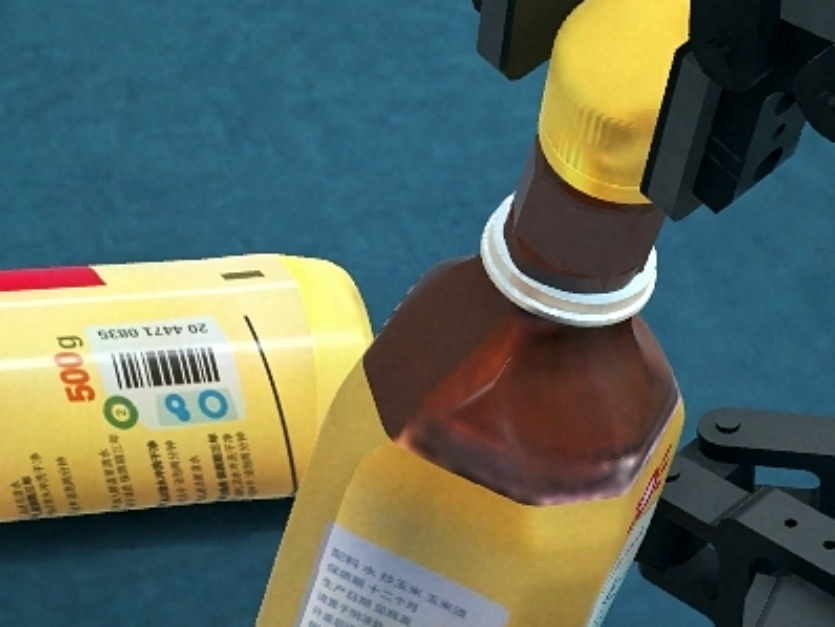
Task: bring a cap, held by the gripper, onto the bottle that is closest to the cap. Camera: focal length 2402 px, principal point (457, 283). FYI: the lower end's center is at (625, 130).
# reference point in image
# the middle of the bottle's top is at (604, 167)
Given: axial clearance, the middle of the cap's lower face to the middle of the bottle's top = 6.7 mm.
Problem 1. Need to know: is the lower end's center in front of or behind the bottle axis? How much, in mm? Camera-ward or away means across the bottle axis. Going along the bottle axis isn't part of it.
Behind, 2.3 mm
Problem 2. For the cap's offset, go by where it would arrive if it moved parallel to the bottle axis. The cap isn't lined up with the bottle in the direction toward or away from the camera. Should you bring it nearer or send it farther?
Nearer
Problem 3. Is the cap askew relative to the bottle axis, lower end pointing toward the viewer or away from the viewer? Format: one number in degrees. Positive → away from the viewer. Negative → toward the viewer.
13.5
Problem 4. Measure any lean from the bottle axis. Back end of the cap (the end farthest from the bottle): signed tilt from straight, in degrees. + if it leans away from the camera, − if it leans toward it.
-13.5°
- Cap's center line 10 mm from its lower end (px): (633, 90)
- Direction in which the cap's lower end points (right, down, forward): [-0.08, 0.57, 0.82]
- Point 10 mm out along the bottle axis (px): (622, 121)
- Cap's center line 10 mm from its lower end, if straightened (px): (643, 82)
